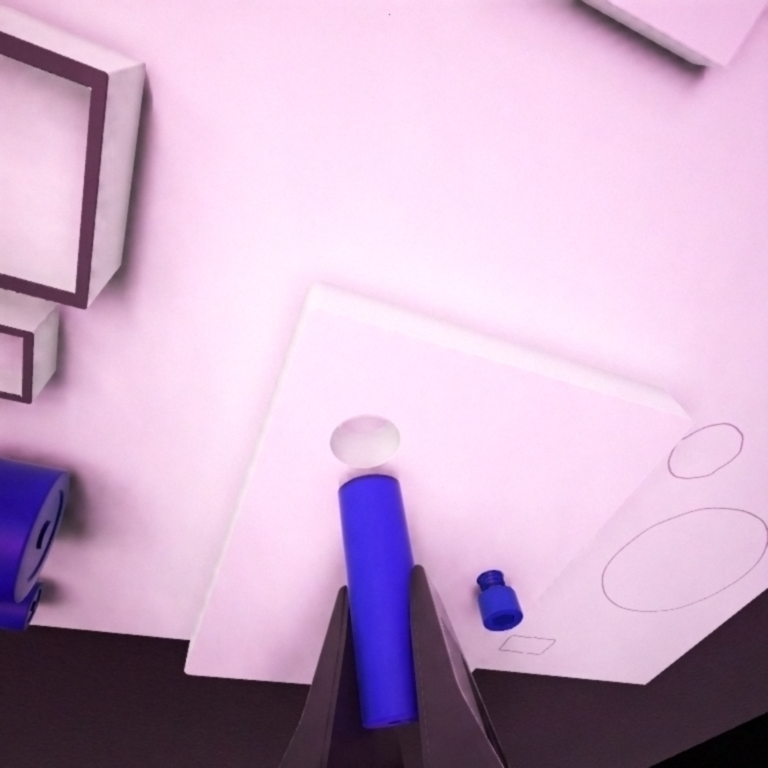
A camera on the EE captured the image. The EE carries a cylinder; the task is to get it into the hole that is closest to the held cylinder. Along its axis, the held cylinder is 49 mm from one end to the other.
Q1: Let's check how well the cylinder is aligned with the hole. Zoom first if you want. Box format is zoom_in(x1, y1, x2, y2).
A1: zoom_in(230, 368, 630, 768)
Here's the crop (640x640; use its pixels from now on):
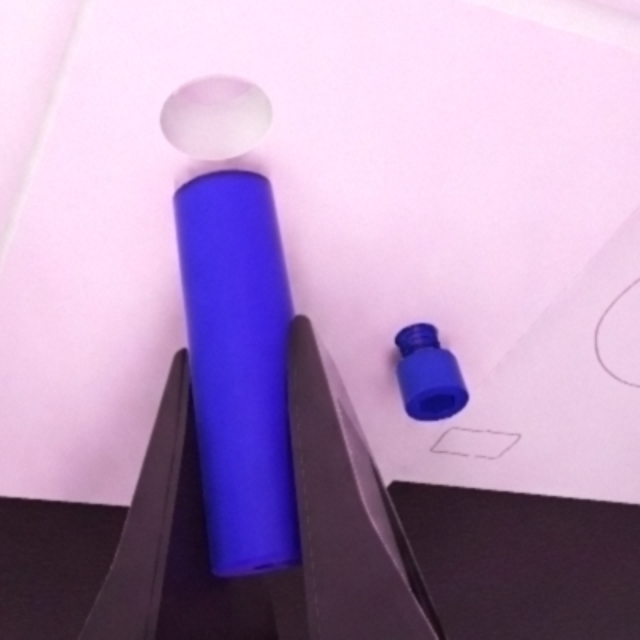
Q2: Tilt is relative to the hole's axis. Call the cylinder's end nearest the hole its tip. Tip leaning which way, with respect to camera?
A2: Toward the camera.
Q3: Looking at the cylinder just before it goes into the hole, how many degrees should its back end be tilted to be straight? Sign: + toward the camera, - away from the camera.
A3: +17°
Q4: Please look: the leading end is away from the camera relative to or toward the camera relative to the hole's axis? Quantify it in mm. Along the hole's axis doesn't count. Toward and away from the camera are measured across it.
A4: 9.4 mm away
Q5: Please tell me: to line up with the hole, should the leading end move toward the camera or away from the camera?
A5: toward
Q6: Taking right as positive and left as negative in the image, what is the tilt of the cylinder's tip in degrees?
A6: -2°
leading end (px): [222, 192]
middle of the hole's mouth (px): [216, 119]
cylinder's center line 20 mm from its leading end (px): [241, 321]
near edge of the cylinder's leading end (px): [219, 168]
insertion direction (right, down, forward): [-0.11, -0.57, 0.81]
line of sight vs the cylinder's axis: 64 degrees
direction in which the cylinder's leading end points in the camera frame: [-0.15, -0.78, 0.61]
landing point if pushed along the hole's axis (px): [219, 163]
